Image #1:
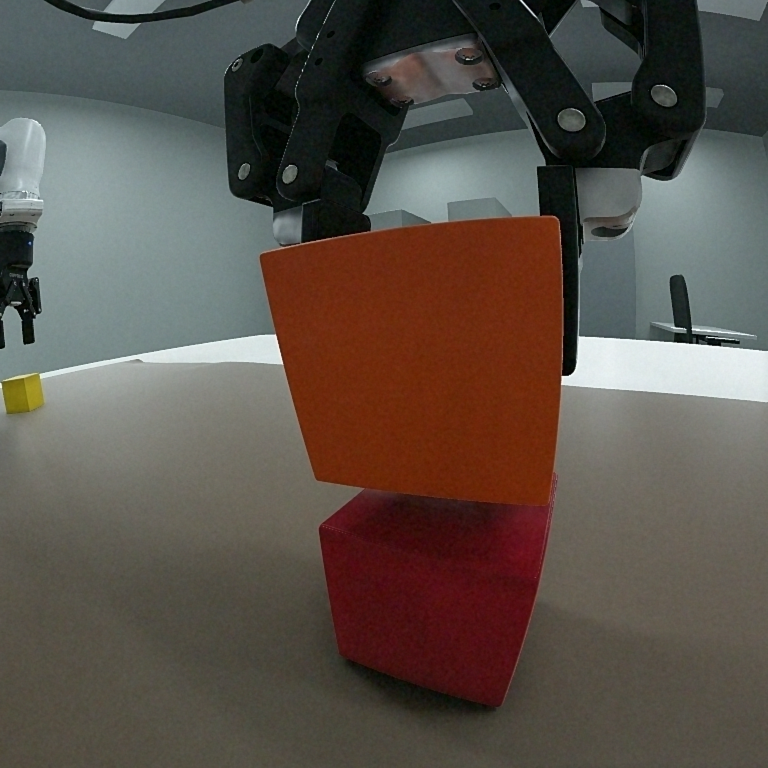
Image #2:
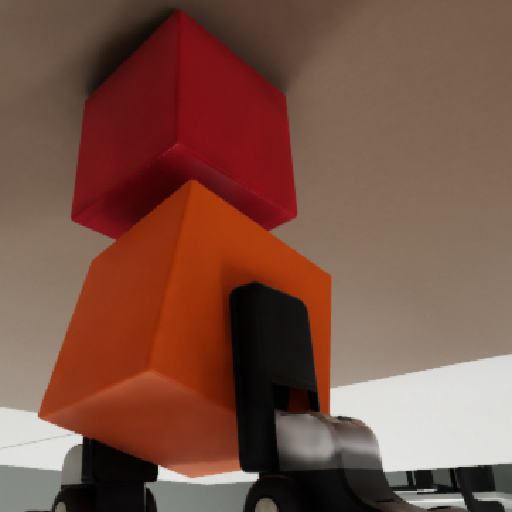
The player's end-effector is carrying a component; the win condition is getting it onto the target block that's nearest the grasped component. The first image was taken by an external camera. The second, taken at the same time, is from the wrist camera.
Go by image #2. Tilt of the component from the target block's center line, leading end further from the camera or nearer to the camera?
further
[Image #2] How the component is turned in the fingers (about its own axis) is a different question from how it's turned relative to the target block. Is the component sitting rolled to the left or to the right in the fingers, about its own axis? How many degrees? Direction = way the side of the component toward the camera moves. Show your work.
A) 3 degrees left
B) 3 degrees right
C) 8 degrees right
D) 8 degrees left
Across its leading end, its midline runs from (135,223) to (268,305)
Square in the fingers, that would run from (143,217) to (259,309)
So it's rolled about 8° to the left
=> D
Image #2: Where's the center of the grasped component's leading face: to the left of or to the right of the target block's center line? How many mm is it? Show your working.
Leading end at (206,267), target block at (183,220)
Gap along the axis ≈ 15.0 mm
Pushed straight on, it lands at (205,222)
Its miss has a component of 22.7 px to the right
Scale that way ≈ 3.39 px/mm
Offset = 22.7 / 3.39 = 6.7 mm
=> 6.7 mm right
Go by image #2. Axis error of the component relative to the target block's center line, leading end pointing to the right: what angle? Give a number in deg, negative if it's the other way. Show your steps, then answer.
Leading end at (206,267)
30 mm back along its center line: (188,362)
If it were straight, that would be at (207,370)
The difference has a component of 19.4 px to the left
At about 3.94 px/mm, that's 19.4 / 3.94 = 4.9 mm
Its back end leans asin(4.9 / 30) = 9° that way, so its leading end points to the right
=> 9
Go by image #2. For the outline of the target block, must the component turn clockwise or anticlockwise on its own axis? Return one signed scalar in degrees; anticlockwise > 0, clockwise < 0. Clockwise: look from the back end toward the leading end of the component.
-6
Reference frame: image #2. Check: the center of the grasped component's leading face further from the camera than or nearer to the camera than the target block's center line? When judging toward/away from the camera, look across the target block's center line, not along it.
further
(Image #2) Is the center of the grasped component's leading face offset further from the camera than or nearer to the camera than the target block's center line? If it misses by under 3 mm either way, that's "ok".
ok
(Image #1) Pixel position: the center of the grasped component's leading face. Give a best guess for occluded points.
(448,432)
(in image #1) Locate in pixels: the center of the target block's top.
(455,498)
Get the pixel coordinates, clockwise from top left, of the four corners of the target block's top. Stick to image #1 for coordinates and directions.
(314,525), (406,450), (559,469), (541,579)
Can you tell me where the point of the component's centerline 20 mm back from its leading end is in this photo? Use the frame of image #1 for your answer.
(442,356)
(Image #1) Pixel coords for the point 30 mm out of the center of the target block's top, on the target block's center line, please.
(457,377)
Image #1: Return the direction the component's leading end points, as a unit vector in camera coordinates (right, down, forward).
[0.14, 0.91, 0.39]
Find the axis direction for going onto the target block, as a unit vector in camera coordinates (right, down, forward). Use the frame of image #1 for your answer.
[0.04, 0.98, 0.20]
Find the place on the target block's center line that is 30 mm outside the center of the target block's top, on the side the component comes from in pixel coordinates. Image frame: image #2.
(182,315)
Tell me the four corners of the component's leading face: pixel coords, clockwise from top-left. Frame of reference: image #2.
(90,259), (192,175), (333,275), (215,329)
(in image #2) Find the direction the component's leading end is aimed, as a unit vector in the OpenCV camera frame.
[0.18, -0.80, 0.57]
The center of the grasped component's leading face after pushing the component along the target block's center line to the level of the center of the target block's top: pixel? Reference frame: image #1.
(447,485)
